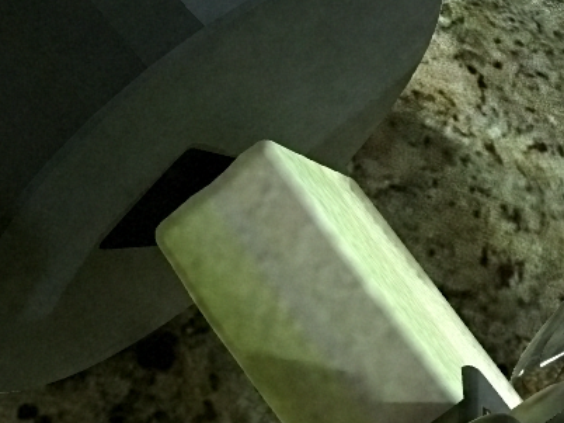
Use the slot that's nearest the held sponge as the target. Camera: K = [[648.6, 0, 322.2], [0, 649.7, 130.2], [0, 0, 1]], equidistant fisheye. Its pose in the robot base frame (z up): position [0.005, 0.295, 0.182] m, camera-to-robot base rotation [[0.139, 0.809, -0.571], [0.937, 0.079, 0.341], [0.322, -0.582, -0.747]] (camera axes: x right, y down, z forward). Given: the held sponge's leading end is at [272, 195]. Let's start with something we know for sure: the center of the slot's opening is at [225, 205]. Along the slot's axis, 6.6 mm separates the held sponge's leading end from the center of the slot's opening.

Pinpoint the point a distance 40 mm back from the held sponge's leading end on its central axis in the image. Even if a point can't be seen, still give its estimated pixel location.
[404, 372]
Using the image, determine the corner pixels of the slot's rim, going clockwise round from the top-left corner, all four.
[188, 146], [310, 175], [247, 238], [92, 250]
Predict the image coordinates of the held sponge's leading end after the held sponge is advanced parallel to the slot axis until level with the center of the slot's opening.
[249, 169]
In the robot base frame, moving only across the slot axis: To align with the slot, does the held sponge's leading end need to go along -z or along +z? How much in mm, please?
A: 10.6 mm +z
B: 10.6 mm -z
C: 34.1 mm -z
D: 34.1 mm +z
B
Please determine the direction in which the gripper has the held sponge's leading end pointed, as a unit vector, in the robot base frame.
[-0.85, -0.53, 0.07]
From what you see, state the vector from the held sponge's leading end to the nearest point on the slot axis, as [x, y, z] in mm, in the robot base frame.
[1.8, -2.4, -10.6]
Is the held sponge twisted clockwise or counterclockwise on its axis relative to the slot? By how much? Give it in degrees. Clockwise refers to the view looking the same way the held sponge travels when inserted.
Clockwise, 2 deg
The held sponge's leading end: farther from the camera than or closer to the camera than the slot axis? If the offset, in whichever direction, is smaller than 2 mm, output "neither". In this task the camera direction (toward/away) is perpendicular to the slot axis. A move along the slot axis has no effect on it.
Closer
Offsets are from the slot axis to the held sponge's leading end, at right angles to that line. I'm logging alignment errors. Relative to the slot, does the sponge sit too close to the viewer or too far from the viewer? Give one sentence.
It sits too close to the viewer.
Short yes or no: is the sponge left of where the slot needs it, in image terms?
No
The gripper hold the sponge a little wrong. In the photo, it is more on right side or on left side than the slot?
Right side
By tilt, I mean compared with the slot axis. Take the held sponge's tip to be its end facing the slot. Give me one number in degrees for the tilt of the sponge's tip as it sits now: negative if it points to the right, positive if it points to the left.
-6°
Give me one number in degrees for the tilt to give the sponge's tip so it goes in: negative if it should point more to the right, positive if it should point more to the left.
+6°
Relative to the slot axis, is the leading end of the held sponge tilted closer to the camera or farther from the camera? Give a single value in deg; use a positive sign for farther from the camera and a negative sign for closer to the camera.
-1
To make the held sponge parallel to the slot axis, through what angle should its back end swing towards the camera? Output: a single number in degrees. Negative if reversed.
1
